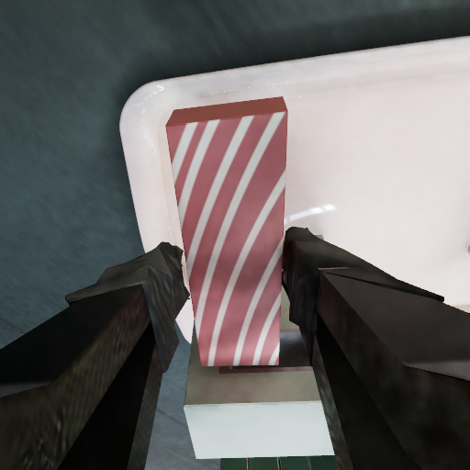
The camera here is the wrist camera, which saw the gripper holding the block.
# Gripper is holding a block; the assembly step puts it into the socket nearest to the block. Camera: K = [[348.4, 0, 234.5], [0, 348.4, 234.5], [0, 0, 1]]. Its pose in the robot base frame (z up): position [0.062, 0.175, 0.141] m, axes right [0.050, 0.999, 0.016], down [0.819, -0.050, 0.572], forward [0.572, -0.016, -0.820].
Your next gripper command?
Tilt the block's back end 2 degrees closer to the camera, pivoting on its leading end. Move the block 10 mm right and 2 mm farther from the camera. Then slide it straight in.

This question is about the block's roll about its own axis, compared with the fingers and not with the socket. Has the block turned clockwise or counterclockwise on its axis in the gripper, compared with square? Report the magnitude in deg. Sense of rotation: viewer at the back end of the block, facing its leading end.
Clockwise, 2 degrees

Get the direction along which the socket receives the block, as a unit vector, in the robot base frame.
[1.00, 0.00, 0.00]

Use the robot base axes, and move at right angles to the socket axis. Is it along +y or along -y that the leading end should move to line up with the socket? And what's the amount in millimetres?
+y, 10 mm

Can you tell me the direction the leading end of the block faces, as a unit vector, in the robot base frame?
[1.00, 0.00, 0.04]

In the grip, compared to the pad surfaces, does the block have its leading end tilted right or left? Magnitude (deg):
Right, 1 degree

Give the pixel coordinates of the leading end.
(239, 351)

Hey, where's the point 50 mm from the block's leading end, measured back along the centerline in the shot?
(230, 219)

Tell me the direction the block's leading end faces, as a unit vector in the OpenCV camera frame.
[0.05, 0.84, 0.54]

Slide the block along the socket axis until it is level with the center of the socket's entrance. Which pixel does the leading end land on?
(240, 355)

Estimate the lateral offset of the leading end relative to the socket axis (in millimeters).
10 mm
